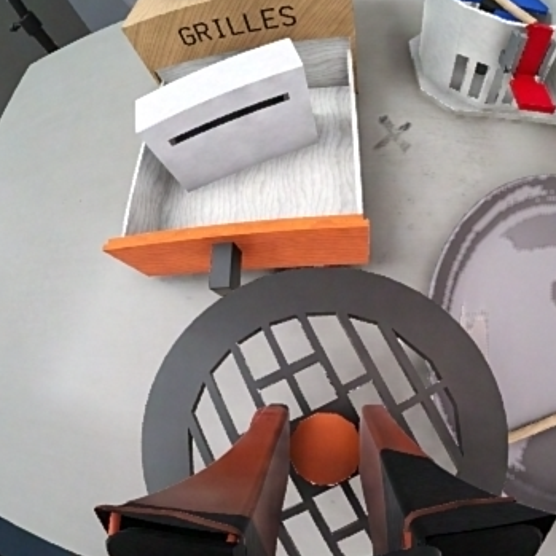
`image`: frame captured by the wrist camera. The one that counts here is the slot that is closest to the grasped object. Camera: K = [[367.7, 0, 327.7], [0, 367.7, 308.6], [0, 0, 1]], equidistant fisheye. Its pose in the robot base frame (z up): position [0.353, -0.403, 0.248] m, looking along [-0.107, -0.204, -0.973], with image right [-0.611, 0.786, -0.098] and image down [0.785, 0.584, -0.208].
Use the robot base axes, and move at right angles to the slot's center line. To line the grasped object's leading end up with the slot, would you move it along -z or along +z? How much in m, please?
-z, 0.0317 m
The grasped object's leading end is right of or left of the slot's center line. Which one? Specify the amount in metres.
left, 0.0126 m
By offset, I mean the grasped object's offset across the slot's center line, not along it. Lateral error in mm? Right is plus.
-12.6 mm
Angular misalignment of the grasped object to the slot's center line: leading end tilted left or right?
left
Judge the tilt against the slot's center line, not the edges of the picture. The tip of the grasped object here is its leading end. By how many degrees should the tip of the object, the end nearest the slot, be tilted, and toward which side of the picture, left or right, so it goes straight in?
8° to the right
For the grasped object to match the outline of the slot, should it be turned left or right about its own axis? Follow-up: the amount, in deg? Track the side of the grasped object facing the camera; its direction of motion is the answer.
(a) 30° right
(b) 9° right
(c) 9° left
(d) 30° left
c
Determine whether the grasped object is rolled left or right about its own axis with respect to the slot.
right
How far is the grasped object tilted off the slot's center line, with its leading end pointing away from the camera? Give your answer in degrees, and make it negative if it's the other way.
6
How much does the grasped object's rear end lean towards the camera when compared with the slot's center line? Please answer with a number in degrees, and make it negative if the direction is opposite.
6
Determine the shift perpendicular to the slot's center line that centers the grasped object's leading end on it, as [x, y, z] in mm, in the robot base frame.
[-5.8, 3.8, -31.7]
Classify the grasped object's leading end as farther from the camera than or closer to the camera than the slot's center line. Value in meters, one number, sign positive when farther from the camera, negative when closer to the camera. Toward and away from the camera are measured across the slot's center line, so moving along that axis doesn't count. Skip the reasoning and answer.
-0.0299
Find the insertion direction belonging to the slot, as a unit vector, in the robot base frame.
[-0.55, -0.83, 0.00]
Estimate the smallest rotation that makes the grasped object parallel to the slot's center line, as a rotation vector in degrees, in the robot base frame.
[-4, 2, -9]
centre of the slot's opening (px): [227, 118]
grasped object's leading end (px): [246, 285]
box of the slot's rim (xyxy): [172, 94, 284, 144]
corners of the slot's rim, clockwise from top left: [172, 138], [282, 94], [284, 101], [176, 144]
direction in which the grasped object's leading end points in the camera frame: [-0.45, -0.84, 0.30]
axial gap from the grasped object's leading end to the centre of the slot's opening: 0.1316 m
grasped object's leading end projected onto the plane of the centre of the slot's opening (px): [201, 90]
